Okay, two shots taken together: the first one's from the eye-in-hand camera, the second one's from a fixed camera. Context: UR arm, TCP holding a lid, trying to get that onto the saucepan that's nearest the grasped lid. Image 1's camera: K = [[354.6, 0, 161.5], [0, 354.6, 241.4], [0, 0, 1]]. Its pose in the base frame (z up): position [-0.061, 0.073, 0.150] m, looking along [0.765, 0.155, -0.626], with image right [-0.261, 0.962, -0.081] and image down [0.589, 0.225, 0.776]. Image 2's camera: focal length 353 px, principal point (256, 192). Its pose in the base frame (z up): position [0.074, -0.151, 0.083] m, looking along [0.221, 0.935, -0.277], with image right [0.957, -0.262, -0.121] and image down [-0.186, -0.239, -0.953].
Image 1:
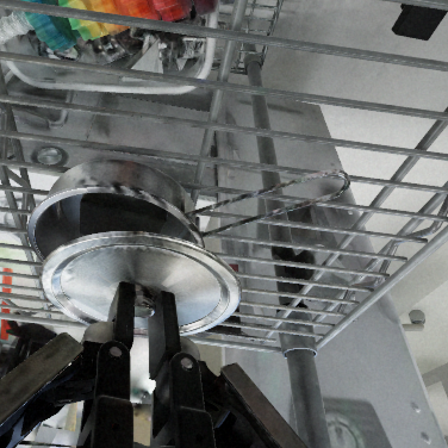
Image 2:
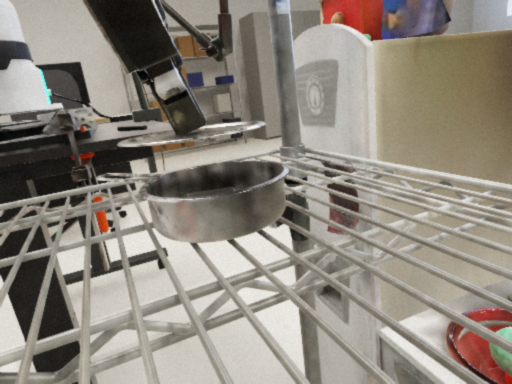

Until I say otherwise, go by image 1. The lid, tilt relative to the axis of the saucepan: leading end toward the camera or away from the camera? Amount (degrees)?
Toward, 0.1 deg
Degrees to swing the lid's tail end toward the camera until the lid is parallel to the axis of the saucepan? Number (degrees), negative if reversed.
0.1
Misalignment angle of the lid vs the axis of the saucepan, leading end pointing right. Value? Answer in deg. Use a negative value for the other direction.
-1.3
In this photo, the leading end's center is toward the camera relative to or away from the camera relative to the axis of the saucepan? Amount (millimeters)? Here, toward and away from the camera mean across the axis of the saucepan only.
Toward, 6.3 mm
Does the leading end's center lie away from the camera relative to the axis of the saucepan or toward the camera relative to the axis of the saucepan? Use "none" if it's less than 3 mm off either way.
Toward
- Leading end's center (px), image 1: (140, 293)
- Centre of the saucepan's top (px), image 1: (116, 252)
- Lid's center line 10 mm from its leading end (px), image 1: (138, 310)
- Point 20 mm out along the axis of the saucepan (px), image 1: (110, 282)
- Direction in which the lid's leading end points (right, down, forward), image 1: [0.06, -0.78, 0.62]
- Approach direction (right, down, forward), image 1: [0.08, -0.78, 0.63]
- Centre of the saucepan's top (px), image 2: (215, 175)
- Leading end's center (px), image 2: (194, 135)
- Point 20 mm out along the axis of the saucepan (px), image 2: (210, 146)
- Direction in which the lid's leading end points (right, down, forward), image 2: [0.13, 0.96, 0.26]
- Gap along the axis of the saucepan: 27.0 mm
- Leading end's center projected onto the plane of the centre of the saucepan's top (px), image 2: (200, 173)
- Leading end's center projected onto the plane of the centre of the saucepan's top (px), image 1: (146, 251)
